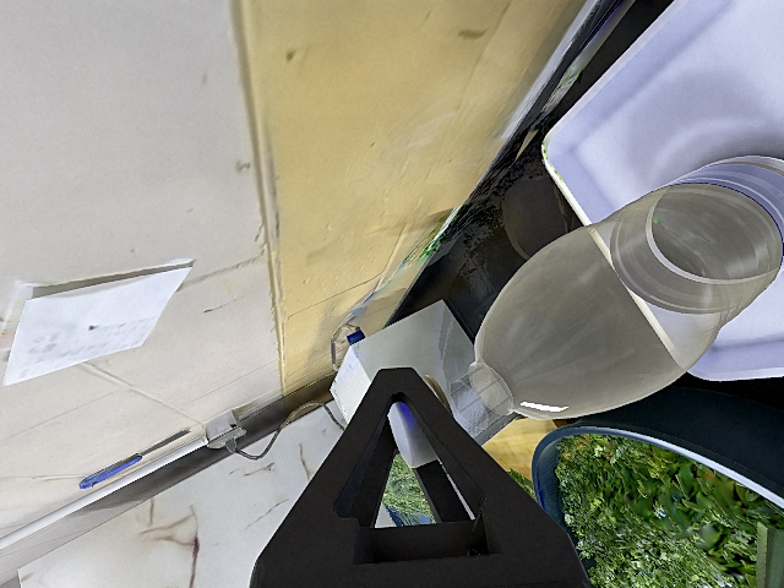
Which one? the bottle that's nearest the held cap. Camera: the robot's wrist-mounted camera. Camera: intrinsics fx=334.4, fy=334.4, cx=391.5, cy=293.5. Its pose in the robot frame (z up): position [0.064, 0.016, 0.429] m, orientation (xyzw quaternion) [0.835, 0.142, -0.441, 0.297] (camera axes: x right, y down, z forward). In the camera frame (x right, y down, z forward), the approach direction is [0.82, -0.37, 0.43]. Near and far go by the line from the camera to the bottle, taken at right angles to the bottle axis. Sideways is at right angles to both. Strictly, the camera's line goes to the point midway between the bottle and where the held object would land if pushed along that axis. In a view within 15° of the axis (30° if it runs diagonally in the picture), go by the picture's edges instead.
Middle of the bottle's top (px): (467, 404)
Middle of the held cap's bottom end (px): (439, 414)
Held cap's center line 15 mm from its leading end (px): (405, 426)
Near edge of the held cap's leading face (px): (449, 405)
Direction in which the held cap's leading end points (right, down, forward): [0.94, -0.22, 0.26]
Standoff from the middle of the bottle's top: 1.67 cm
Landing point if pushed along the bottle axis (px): (468, 394)
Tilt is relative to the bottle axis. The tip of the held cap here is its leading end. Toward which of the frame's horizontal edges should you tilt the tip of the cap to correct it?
Toward the top edge
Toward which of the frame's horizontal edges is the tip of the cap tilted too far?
Toward the bottom edge
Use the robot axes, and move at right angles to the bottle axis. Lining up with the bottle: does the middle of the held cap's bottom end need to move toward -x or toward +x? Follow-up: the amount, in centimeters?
+x, 0.02 cm
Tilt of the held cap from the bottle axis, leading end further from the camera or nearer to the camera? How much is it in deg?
Nearer, 5°
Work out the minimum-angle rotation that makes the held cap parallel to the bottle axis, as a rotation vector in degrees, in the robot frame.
[1, 15, 0]
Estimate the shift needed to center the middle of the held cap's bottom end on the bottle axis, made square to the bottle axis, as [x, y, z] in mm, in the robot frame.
[0.2, -7.4, 0.0]
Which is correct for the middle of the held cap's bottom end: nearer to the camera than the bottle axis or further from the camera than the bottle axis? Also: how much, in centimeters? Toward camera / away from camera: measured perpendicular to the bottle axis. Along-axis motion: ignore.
Nearer, 0.67 cm
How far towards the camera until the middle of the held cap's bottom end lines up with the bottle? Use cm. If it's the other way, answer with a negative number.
-0.67
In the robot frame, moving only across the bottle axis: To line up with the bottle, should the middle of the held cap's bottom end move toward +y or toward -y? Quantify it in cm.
-y, 0.74 cm
